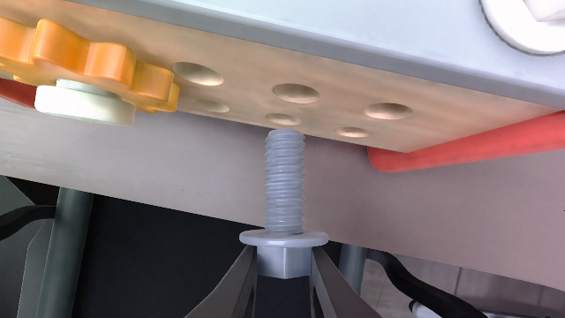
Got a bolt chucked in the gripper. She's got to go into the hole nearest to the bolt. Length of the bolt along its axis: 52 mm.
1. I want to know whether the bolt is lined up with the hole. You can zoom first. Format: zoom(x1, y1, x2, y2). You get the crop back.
zoom(160, 40, 420, 300)
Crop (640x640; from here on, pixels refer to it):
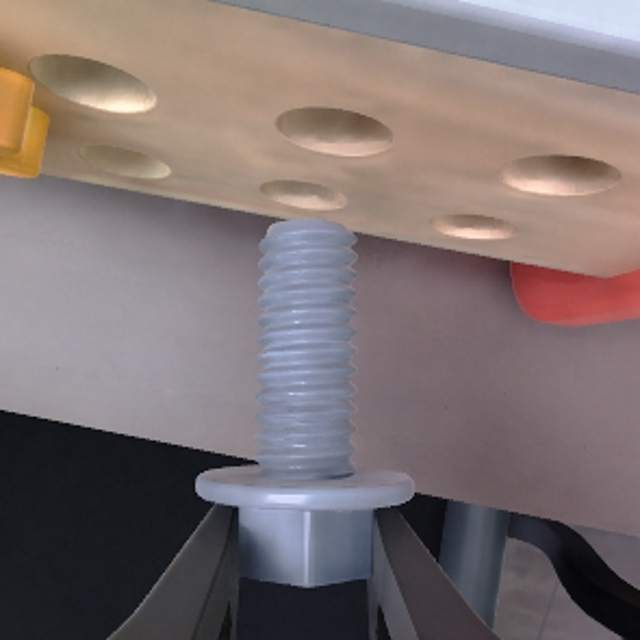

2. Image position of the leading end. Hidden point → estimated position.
(311, 229)

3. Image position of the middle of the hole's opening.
(334, 132)

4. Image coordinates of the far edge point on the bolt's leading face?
(309, 239)

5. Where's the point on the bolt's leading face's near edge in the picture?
(312, 217)

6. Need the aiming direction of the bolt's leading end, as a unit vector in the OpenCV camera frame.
[0.01, -0.99, 0.16]

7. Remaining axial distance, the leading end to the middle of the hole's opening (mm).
11.9 mm

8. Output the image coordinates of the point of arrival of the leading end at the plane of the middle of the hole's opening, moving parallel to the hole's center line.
(321, 159)

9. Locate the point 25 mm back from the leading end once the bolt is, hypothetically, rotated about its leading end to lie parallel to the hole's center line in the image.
(286, 383)

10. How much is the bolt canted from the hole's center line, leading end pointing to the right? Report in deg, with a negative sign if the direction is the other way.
-8

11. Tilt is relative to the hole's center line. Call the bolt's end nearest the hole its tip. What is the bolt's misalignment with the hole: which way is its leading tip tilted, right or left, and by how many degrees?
Left, 8 degrees

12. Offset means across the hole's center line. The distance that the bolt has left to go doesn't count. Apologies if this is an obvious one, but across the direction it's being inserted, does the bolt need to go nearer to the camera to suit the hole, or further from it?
nearer

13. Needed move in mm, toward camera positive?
11.9 mm

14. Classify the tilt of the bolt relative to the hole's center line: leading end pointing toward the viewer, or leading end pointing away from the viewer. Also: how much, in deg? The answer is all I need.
0 deg
